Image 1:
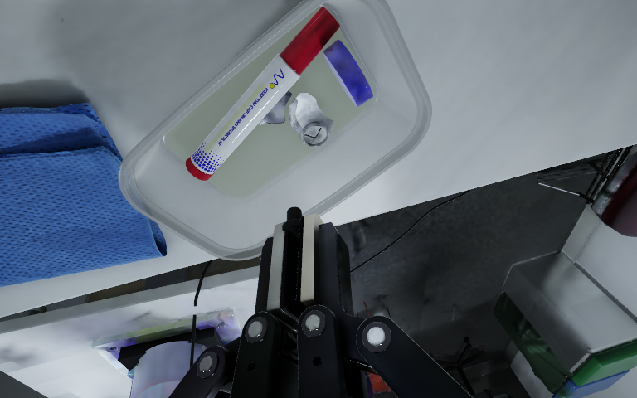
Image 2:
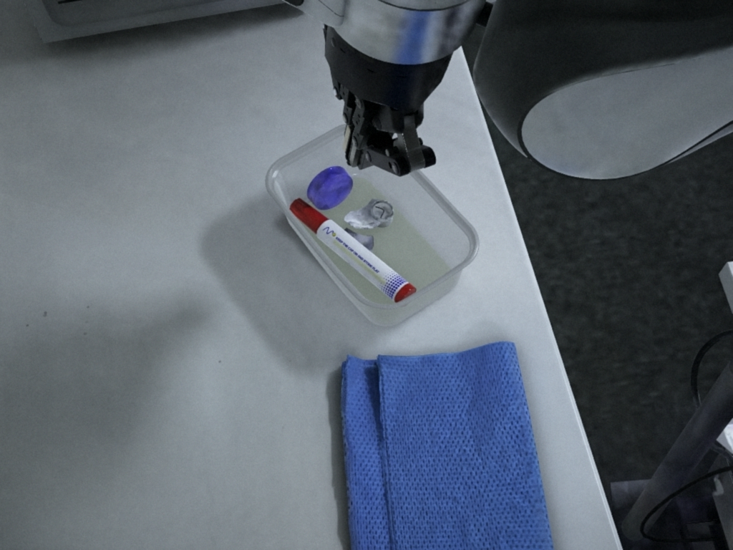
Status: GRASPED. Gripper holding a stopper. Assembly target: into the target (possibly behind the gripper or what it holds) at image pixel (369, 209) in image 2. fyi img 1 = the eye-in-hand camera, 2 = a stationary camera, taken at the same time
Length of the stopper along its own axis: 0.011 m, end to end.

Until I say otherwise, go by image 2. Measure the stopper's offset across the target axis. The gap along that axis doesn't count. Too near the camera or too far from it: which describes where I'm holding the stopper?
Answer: Too near the camera.

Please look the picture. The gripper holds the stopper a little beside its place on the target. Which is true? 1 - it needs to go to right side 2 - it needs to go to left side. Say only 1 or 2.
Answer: 1

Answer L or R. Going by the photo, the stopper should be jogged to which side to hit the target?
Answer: R
